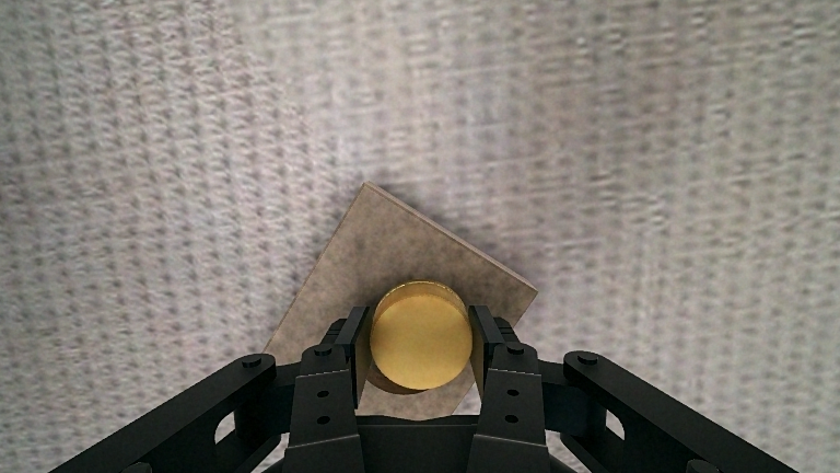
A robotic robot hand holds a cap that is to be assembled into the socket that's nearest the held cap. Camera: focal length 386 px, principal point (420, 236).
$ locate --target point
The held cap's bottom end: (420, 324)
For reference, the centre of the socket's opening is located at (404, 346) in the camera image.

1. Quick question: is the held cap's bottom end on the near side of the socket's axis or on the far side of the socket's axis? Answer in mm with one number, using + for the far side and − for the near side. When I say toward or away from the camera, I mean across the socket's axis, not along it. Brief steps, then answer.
Leading end at (420, 324), socket at (404, 346)
Gap along the axis ≈ 2.8 mm
Pushed straight in, it lands at (420, 321)
Its miss has a component of 25.4 px to the near side
Scale that way ≈ 2.19 px/mm
Offset = 25.4 / 2.19 = 11.6 mm
=> -11.6
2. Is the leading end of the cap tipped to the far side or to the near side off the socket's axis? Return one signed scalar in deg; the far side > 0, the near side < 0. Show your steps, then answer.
Leading end at (420, 324)
10 mm back along its center line: (421, 334)
If it were straight, that would be at (421, 334)
The difference has a component of 0.3 px to the far side
At about 2.39 px/mm, that's 0.3 / 2.39 = 0.1 mm
Its rear end leans asin(0.1 / 10) = 1° that way, so its leading end points to the near side
=> -1
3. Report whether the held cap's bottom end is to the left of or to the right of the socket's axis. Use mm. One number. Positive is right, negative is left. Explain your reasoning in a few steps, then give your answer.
Leading end at (420, 324), socket at (404, 346)
Gap along the axis ≈ 2.8 mm
Pushed straight in, it lands at (420, 321)
Its miss has a component of 15.6 px right
Scale that way ≈ 2.33 px/mm
Offset = 15.6 / 2.33 = 6.7 mm
=> +6.7
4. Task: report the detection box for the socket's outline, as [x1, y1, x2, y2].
[351, 296, 456, 394]
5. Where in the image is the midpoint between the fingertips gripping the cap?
(420, 334)
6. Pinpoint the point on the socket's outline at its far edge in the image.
(402, 394)
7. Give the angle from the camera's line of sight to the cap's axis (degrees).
24 deg
